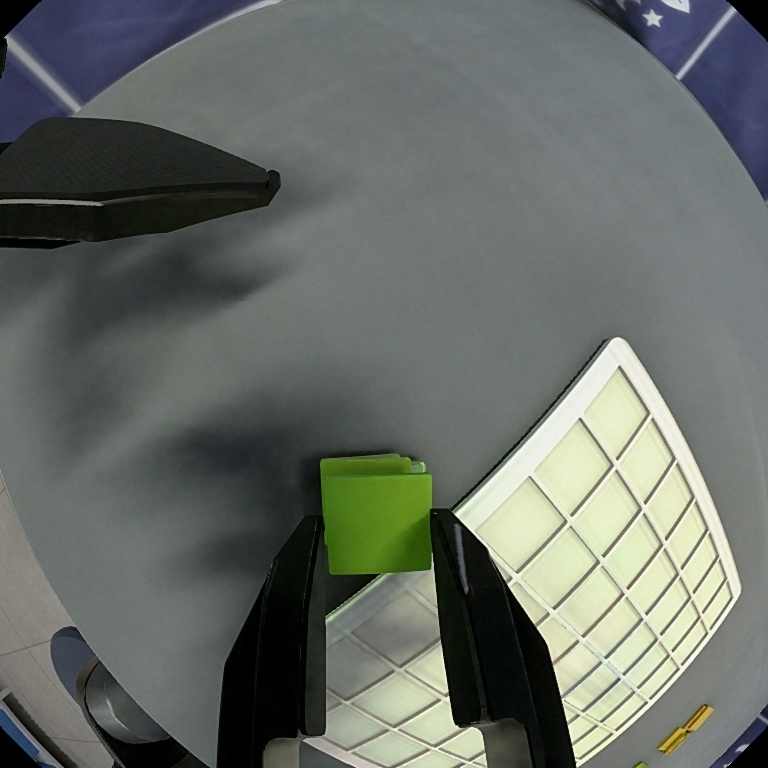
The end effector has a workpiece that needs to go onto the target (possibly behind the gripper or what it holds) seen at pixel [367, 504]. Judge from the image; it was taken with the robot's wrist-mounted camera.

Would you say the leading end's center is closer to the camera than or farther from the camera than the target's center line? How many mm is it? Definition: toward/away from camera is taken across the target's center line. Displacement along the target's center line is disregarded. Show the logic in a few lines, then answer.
Leading end at x=378, y=523, target at x=367, y=504
Gap along the axis ≈ 14.2 mm
Pushed straight on, it lands at x=376, y=508
Its miss has a component of 5.5 px farther from the camera
Scale that way ≈ 3.18 px/mm
Offset = 5.5 / 3.18 = 1.7 mm
=> 1.7 mm farther

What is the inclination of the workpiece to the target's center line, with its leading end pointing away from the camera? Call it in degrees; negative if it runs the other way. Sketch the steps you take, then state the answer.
If it were straight, the workpiece would be seen about 19° from end-on
It's seen about 19° from end-on
Its rear end leans 19 - 19 = 0°
=> 0

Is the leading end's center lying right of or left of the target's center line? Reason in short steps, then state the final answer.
Leading end at x=378, y=523, target at x=367, y=504
Gap along the axis ≈ 14.2 mm
Pushed straight on, it lands at x=376, y=508
Its miss has a component of 8.6 px right
Scale that way ≈ 3.37 px/mm
Offset = 8.6 / 3.37 = 2.6 mm
=> right

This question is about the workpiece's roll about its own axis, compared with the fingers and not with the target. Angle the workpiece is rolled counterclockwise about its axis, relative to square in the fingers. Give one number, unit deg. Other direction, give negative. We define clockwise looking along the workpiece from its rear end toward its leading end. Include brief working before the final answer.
Across its leading end, its midline runs from x=327, y=524 to x=429, y=520
Square in the fingers, that would run from x=327, y=523 to x=429, y=521
So it's rolled about 1° counterclockwise
=> 1
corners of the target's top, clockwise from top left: x=319, y=460, x=411, y=457, x=412, y=542, x=324, y=546
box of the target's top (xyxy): [319, 457, 412, 546]
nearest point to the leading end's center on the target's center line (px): x=368, y=518
